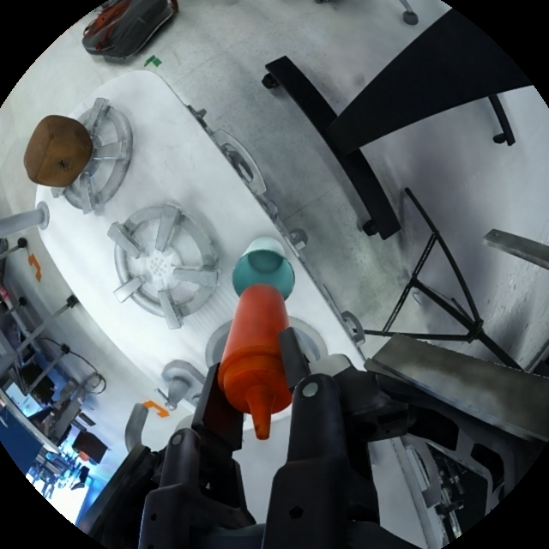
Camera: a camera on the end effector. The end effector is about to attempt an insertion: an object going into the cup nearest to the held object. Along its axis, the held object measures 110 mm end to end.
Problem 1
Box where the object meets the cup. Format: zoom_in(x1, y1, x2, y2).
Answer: zoom_in(160, 200, 420, 460)
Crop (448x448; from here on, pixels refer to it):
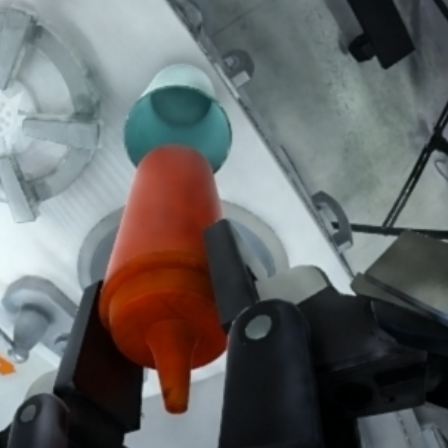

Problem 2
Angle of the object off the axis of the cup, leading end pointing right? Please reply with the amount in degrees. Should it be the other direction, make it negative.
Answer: -1

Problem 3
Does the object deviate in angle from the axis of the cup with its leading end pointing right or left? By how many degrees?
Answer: left, 1°

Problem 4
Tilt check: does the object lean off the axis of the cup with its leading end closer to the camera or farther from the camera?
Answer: farther

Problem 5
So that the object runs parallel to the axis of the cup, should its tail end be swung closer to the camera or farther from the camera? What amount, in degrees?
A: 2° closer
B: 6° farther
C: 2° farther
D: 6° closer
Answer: B

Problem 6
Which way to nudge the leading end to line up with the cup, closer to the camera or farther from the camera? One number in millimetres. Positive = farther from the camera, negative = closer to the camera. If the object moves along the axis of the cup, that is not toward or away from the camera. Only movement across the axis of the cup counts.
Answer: -17.0

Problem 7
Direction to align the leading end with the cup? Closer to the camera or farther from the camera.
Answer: closer

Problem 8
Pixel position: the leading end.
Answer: (174, 181)

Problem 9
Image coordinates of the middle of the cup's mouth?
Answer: (177, 139)

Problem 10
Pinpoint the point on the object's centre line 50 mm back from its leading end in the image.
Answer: (173, 241)

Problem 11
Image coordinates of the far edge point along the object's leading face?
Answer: (171, 215)

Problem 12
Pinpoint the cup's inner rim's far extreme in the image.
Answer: (172, 185)

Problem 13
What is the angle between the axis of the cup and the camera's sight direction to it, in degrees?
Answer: 22°

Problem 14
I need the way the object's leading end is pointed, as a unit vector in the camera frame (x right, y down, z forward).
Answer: [-0.05, -0.25, 0.97]

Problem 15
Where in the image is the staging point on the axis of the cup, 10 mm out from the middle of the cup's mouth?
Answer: (176, 148)

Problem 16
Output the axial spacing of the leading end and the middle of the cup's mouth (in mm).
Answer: 6.1 mm

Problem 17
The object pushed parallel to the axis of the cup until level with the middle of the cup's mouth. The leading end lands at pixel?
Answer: (175, 174)
